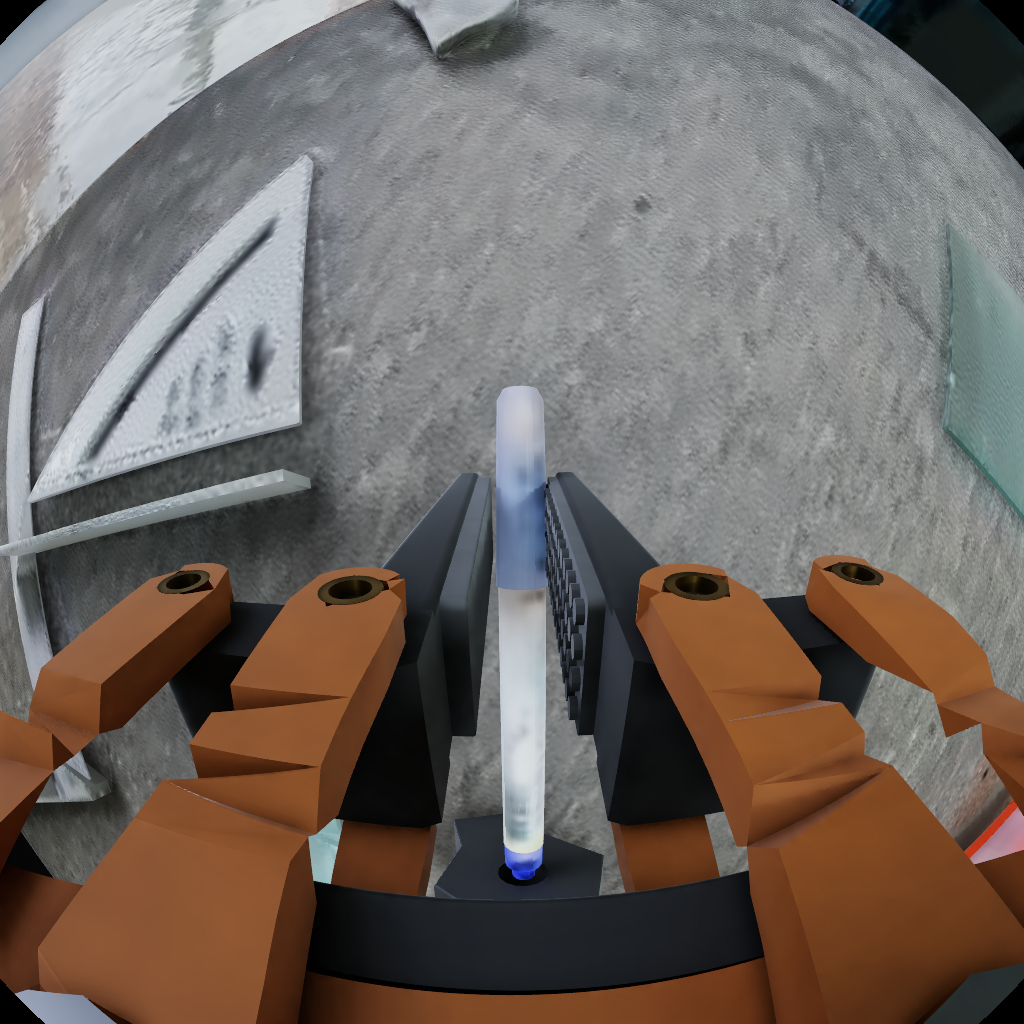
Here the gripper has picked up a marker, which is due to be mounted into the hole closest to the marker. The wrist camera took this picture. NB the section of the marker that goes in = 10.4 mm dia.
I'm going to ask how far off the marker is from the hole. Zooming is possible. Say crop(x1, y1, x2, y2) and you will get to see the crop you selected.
crop(470, 770, 620, 920)
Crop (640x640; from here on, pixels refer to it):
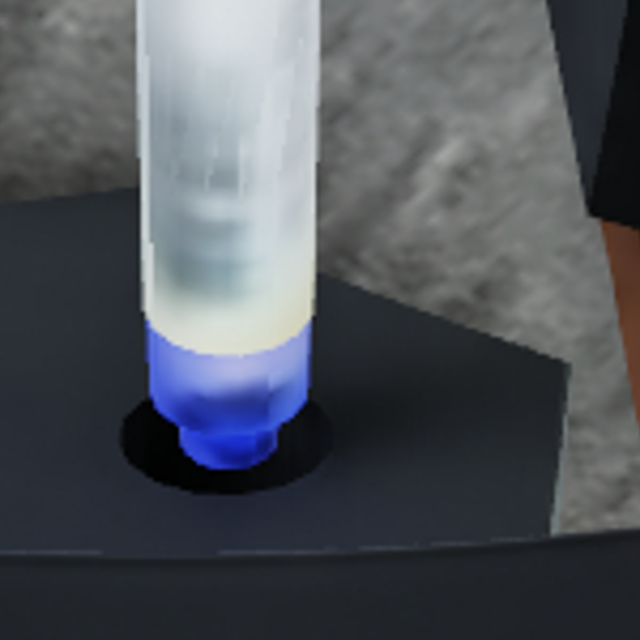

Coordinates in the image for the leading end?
[229, 438]

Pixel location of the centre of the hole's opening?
[226, 435]

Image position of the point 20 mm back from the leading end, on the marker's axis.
[228, 227]

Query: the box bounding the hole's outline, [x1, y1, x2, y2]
[119, 380, 333, 494]

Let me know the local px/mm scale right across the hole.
14.5

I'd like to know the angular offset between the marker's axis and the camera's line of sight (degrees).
46

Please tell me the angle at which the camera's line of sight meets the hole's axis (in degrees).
54

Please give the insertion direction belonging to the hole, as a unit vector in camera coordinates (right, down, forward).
[0.01, 0.99, -0.13]

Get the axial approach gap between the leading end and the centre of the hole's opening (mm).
1.5

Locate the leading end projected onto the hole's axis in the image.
[226, 418]

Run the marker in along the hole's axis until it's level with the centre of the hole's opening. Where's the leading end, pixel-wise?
[229, 454]

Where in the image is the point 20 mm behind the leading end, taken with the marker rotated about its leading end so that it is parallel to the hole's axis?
[227, 203]

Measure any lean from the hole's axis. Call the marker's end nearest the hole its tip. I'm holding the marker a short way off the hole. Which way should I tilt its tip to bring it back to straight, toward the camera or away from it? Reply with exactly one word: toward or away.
toward

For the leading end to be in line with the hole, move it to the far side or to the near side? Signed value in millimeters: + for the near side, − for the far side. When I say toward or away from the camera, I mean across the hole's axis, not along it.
-2.5
